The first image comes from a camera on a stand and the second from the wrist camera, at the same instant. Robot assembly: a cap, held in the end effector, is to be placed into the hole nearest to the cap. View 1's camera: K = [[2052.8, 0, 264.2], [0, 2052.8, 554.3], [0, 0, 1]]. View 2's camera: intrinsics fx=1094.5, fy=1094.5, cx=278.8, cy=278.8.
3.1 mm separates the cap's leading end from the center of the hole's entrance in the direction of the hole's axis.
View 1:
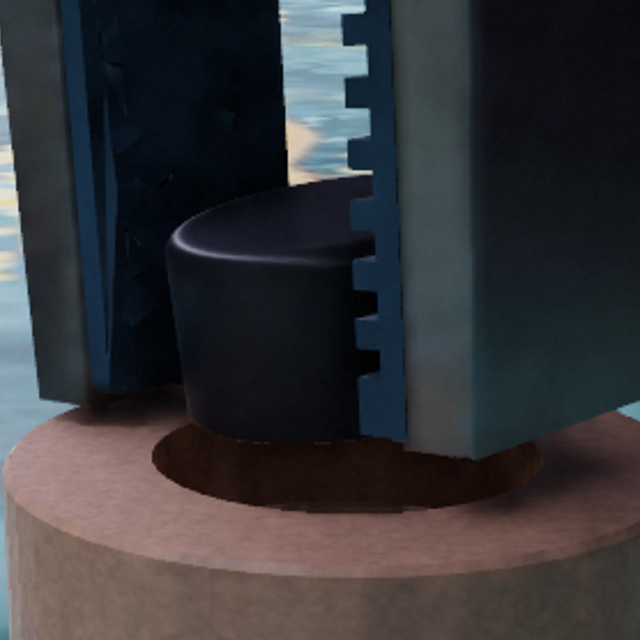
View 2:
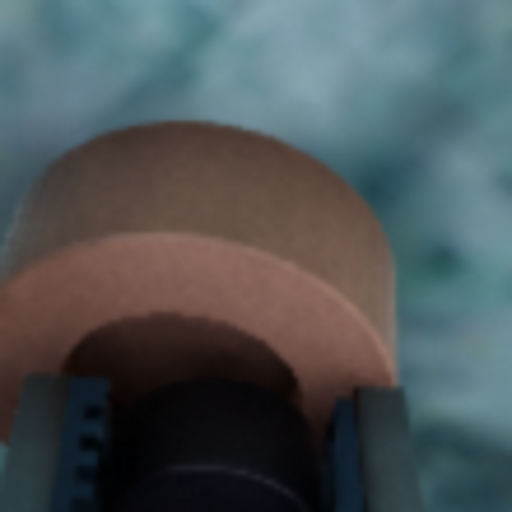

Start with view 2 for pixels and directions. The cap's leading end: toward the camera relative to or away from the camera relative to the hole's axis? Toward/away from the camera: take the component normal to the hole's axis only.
away
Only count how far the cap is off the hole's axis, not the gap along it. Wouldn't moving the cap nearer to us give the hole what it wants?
Yes
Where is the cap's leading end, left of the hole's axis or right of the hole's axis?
right
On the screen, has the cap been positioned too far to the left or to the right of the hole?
It has been positioned too far to the right.
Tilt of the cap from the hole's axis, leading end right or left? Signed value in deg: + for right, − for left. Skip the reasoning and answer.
-4
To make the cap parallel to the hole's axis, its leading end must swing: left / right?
right
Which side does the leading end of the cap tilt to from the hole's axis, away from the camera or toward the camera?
away
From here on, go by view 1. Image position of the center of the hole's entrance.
x=346, y=453
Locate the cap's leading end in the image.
x=353, y=387
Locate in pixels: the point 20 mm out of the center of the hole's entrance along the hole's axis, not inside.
x=349, y=184
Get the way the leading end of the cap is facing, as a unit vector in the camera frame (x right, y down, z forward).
[0.15, 0.92, 0.37]
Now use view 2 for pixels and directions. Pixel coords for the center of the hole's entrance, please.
x=181, y=401
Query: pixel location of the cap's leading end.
x=212, y=458
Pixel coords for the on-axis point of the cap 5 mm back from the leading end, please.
x=212, y=488
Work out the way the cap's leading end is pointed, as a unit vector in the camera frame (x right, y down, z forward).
[-0.03, -0.57, 0.82]
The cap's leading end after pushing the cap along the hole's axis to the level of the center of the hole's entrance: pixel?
x=215, y=437
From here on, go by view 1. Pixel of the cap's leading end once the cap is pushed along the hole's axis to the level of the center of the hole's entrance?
x=352, y=426
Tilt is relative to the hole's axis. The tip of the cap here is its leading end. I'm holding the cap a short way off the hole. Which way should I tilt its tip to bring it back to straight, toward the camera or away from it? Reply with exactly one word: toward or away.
toward
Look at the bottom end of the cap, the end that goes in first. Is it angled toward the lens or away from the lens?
away
